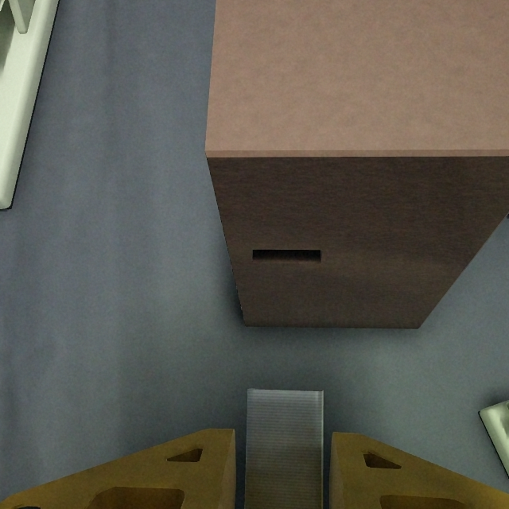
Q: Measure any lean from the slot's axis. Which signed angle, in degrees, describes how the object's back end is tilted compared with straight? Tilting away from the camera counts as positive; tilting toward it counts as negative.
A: +12.2°
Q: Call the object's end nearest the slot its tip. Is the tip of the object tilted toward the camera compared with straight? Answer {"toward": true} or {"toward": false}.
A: {"toward": true}
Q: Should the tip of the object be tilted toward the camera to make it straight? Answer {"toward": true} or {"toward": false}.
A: {"toward": false}
